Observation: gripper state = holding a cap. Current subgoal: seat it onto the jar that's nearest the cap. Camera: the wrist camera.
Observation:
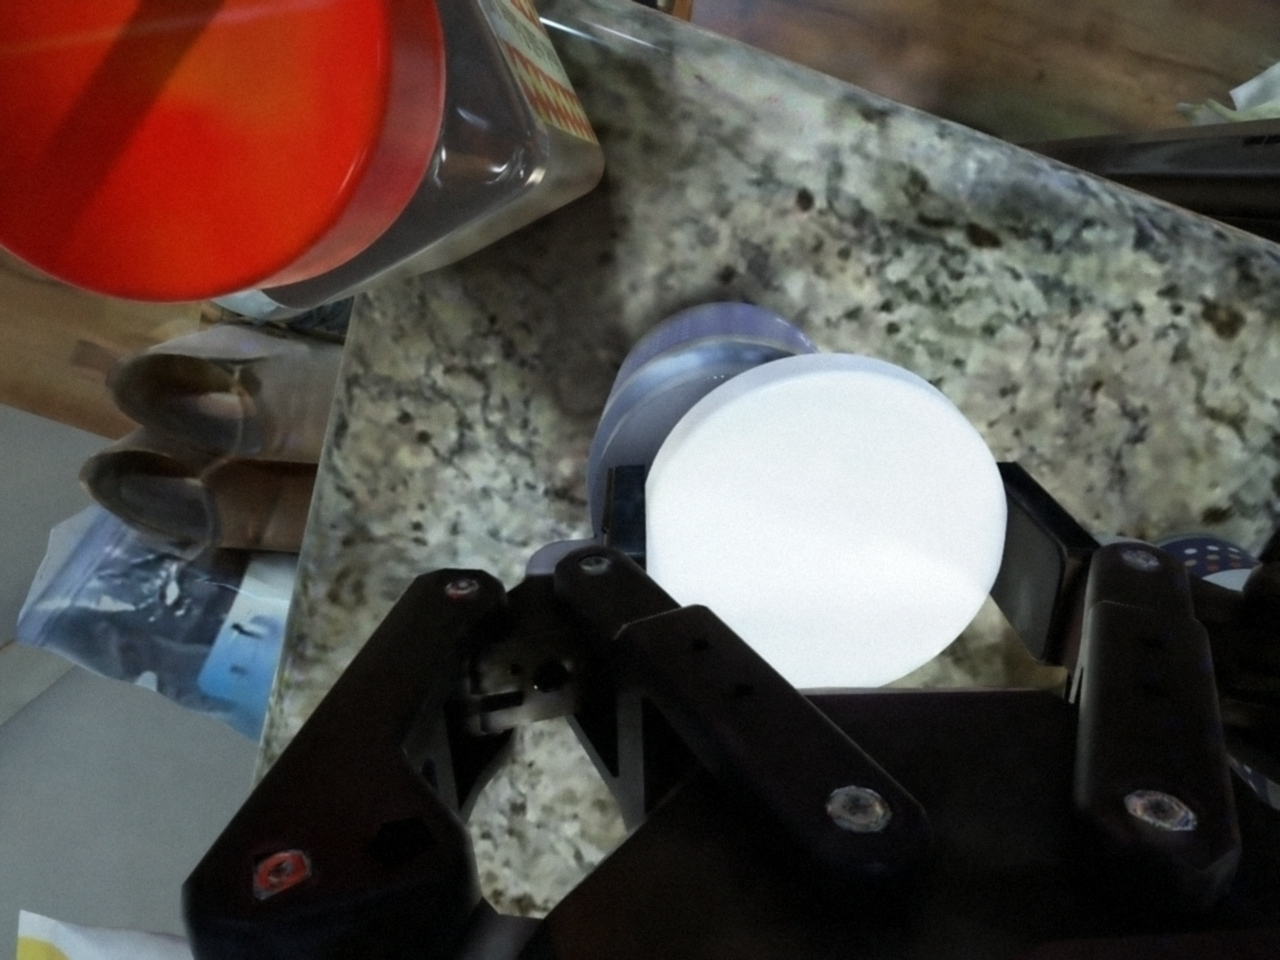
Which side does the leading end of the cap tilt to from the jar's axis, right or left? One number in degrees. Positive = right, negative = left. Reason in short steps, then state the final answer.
Leading end at [812, 522]
10 mm back along its center line: [821, 546]
If it were straight, that would be at [820, 544]
The difference has a component of 1.0 px right
At about 5.69 px/mm, that's 1.0 / 5.69 = 0.2 mm
Its tail end leans asin(0.2 / 10) = 1° that way, so its leading end points left
=> -1
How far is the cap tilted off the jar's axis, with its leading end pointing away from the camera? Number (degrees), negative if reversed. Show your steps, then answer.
Leading end at [812, 522]
10 mm back along its center line: [821, 546]
If it were straight, that would be at [820, 544]
The difference has a component of 2.3 px farther from the camera
At about 5.08 px/mm, that's 2.3 / 5.08 = 0.5 mm
Its tail end leans asin(0.5 / 10) = 3° that way, so its leading end points closer to the camera
=> -3
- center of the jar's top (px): [732, 514]
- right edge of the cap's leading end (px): [988, 478]
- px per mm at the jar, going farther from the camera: 4.6
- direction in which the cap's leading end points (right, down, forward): [0.02, -0.38, 0.93]
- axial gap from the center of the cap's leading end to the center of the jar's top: 10.4 mm
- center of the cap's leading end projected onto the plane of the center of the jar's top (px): [804, 502]
